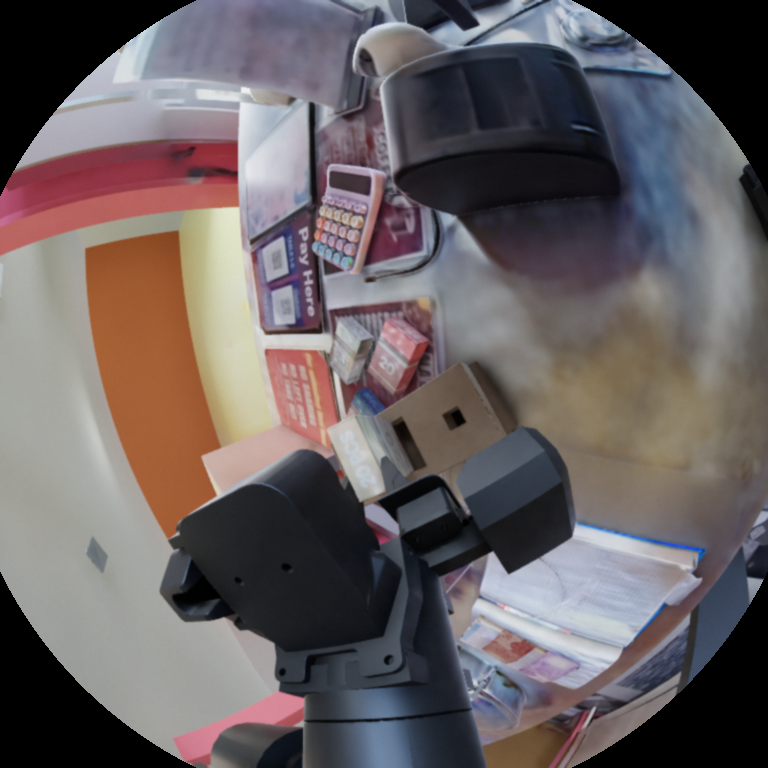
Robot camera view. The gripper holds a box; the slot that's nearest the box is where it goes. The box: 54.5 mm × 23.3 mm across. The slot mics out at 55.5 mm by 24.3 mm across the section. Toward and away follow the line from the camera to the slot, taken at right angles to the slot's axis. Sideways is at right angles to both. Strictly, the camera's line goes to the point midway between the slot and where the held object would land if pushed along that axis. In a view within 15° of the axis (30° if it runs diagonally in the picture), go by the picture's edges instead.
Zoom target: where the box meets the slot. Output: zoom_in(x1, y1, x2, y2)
zoom_in(310, 370, 470, 530)
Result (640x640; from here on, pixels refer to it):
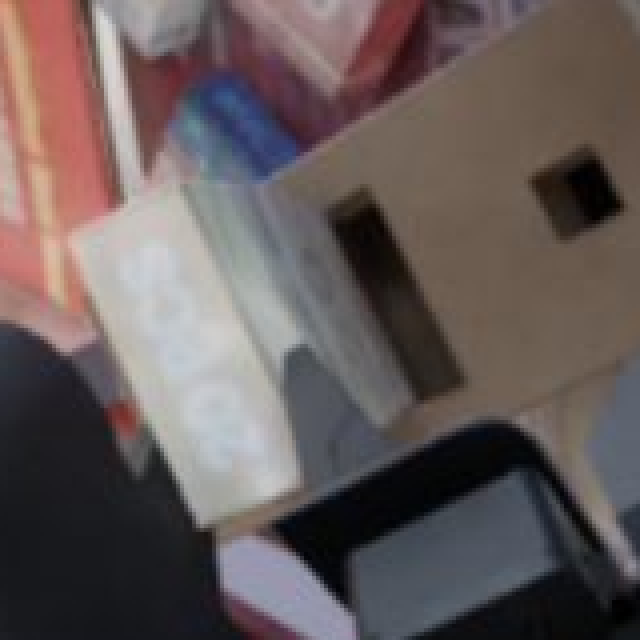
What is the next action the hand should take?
Swing the box's back end 14 degrees away from the camera, pivoting on its leading end. Move the box 0.7 mm down in the image and 2.4 mm towards the camera. Then slide it straight in.
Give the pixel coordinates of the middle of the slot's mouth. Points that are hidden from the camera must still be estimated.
(377, 304)
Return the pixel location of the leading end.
(321, 318)
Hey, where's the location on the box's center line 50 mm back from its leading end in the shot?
(254, 338)
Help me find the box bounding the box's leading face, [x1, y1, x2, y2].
[229, 191, 418, 444]
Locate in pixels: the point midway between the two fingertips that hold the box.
(238, 405)
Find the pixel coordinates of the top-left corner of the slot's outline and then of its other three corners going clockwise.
(292, 228), (367, 183), (468, 384), (388, 423)
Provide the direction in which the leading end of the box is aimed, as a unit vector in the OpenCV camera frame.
[0.28, 0.14, 0.95]
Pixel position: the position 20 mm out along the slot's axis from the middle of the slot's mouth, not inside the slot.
(341, 316)
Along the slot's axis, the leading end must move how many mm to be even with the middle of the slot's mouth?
24.9 mm
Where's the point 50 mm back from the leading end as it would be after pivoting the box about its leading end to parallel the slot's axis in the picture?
(200, 353)
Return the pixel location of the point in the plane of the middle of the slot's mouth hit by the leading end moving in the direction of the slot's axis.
(368, 304)
